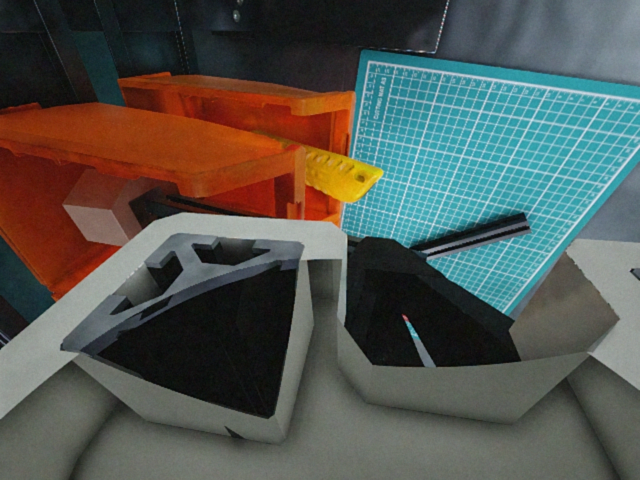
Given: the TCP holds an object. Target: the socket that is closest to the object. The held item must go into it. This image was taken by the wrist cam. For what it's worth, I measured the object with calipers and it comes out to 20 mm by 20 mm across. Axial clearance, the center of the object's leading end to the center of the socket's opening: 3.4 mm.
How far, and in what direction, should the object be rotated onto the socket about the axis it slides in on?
16 degrees counterclockwise
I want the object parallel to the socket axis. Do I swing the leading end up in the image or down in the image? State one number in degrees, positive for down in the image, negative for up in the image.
7
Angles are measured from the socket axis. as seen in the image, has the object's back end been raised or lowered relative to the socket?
it's been lowered.
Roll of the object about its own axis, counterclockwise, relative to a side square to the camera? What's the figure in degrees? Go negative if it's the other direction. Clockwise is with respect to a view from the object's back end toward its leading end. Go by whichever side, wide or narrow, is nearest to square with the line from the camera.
27
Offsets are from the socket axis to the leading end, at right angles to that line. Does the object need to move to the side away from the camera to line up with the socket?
No
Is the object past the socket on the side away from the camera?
Yes
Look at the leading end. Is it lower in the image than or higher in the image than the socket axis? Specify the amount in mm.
1 mm lower
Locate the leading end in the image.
(163, 213)
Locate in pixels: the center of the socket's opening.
(153, 210)
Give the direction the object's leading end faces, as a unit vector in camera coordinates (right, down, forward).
[-0.92, -0.23, 0.33]
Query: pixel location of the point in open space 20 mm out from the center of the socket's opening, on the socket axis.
(181, 213)
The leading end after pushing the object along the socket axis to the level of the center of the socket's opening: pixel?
(158, 213)
